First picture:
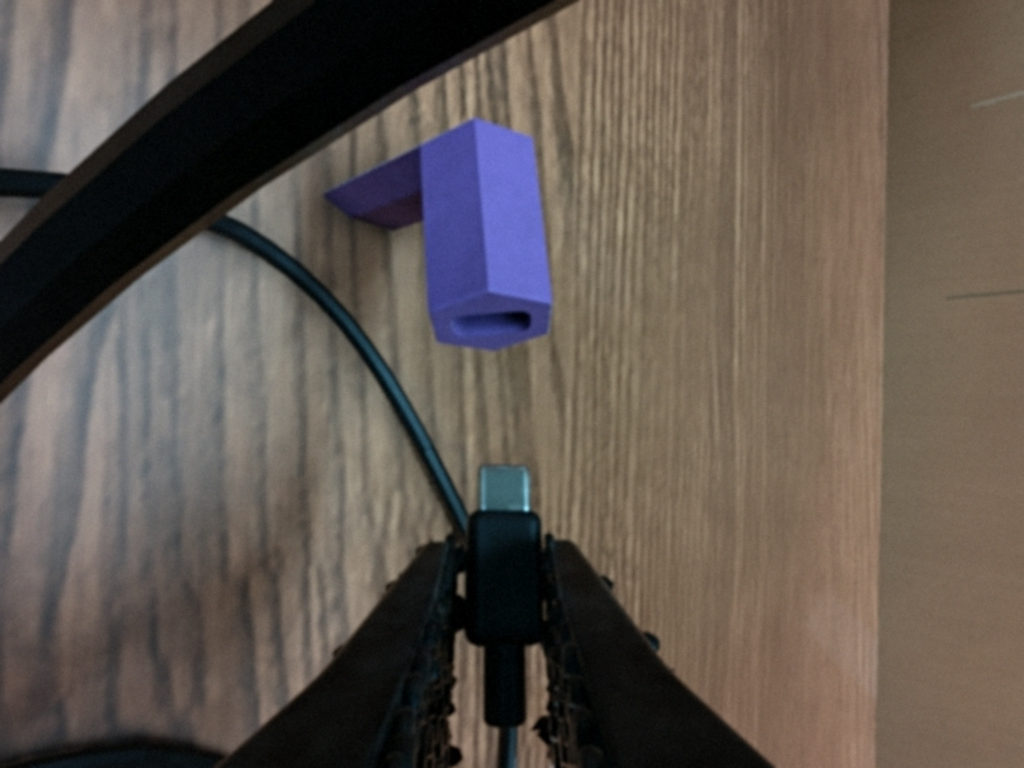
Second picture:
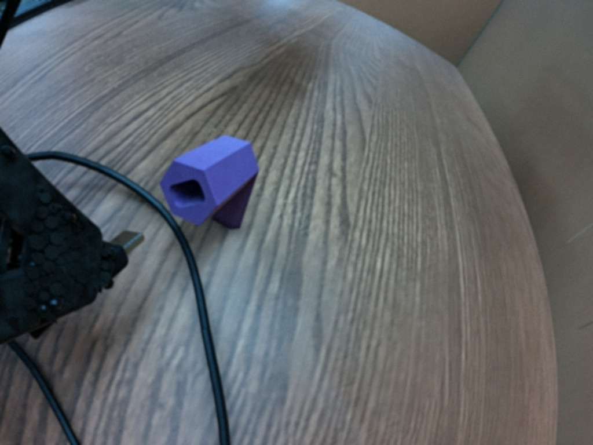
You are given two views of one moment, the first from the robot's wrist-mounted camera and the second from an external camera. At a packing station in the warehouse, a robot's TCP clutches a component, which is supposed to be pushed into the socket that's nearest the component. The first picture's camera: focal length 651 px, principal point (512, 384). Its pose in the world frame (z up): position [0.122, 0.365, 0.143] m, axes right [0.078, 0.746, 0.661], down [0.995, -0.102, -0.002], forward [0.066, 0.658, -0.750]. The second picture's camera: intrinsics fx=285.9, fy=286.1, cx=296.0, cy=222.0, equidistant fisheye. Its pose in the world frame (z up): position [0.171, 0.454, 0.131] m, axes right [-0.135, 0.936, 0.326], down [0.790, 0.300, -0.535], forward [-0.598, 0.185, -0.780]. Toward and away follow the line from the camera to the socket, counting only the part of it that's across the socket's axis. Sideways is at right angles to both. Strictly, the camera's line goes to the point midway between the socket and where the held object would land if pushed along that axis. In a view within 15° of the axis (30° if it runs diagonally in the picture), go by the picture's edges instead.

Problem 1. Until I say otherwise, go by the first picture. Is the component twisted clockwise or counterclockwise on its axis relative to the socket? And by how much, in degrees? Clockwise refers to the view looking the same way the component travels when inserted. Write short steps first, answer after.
Across its leading end, its midline runs from (477, 463) to (529, 465)
Matched to the socket, that would run from (476, 465) to (529, 464)
So it's rolled about 11° clockwise
=> 11 degrees clockwise
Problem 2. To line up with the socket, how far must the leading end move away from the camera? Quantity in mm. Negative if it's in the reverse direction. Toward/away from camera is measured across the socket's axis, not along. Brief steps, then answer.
The first picture: leading end at (503, 464), socket at (491, 324)
The second picture: leading end at (135, 234), socket at (186, 193)
Let g be the gap along the axis, d the offset away from the first picture's camera, and s the offset to the right in the first picture
s ≈ 0.0 mm
In the first picture it looks 21.6 mm out along the axis: 0.9 g + 0.44 d = 21.6
In the second picture it looks 0.5 mm across the axis (down is positive): 0.96 d + 0.27 s = 0.5
Solving: g = 23.7 mm, d = 0.5 mm
=> -0.5
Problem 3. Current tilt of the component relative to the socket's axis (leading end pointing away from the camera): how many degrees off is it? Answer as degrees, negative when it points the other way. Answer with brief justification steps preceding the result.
If it were straight, the component would be seen about 76° from end-on
It's seen about 78° from end-on
Its tail end leans 78 - 76 = 2° farther from the camera, so its leading end points closer to the camera
=> -2
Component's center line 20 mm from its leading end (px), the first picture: (504, 601)
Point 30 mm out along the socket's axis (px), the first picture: (506, 504)
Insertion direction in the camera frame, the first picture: [-0.09, -0.93, 0.35]
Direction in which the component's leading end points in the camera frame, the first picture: [-0.01, -0.94, 0.33]
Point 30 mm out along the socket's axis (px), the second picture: (118, 245)
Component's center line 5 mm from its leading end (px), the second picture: (121, 244)
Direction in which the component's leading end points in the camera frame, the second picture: [0.33, -0.49, 0.80]
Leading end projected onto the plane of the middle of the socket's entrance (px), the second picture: (187, 195)
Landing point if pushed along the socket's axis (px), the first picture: (491, 325)
